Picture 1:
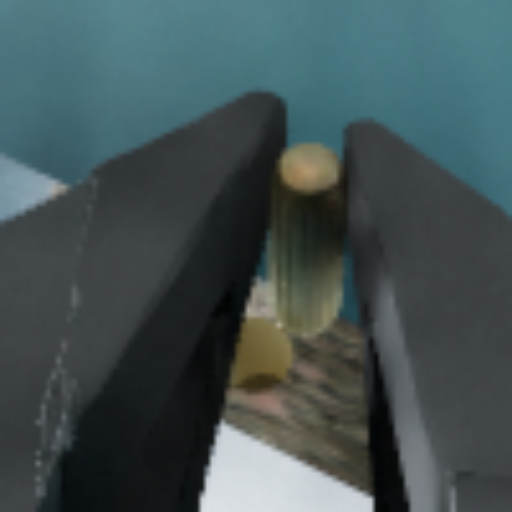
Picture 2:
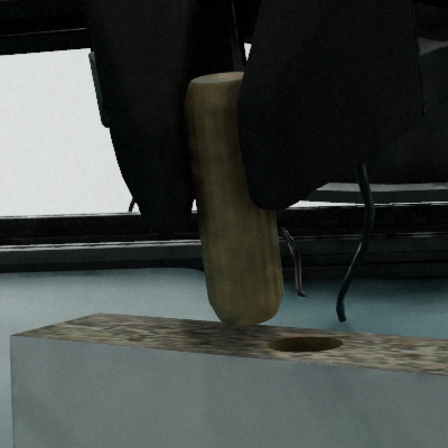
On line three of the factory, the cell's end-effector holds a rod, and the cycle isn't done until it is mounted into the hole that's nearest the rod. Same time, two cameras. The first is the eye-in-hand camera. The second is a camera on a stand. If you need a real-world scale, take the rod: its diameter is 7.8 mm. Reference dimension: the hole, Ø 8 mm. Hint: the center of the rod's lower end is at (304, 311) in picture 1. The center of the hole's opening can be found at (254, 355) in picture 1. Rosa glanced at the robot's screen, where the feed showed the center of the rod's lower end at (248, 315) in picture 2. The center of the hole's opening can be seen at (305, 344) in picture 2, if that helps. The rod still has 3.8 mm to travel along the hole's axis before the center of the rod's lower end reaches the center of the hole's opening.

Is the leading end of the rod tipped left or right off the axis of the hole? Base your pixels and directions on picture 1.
left

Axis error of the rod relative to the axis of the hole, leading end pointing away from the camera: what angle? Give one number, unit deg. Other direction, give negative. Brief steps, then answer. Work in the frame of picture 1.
If it were straight, the rod would be seen about 21° from end-on
It's seen about 33° from end-on
Its rear end leans 33 - 21 = 12° away from the camera, so its leading end points toward the camera
So: -12

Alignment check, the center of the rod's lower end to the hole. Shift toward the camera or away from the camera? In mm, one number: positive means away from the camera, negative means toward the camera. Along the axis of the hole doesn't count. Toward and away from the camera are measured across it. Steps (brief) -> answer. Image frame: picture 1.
Picture 1: leading end at (304, 311), hole at (254, 355)
Picture 2: leading end at (248, 315), hole at (305, 344)
Let g be the gap along the axis, d the offset away from picture 1's camera, and s the offset to the right in picture 1
s ≈ 5.9 mm
In picture 1 it looks 3.4 mm out along the axis: 0.34 g + 0.94 d - 0.04 s = 3.4
In picture 2 it looks 3.1 mm out along the axis: 0.98 g - 0.21 d - 0.01 s = 3.1
Solving: g = 3.8 mm, d = 2.5 mm
So: -2.5
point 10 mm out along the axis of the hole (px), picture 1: (248, 319)
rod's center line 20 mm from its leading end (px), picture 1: (309, 195)
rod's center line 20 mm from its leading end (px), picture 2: (226, 124)
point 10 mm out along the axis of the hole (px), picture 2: (302, 250)
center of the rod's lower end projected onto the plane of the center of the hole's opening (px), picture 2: (249, 352)
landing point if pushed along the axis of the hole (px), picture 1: (305, 324)

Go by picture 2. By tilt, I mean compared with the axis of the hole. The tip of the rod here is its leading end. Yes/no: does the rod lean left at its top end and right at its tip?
yes

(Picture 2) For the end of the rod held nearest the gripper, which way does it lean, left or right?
left
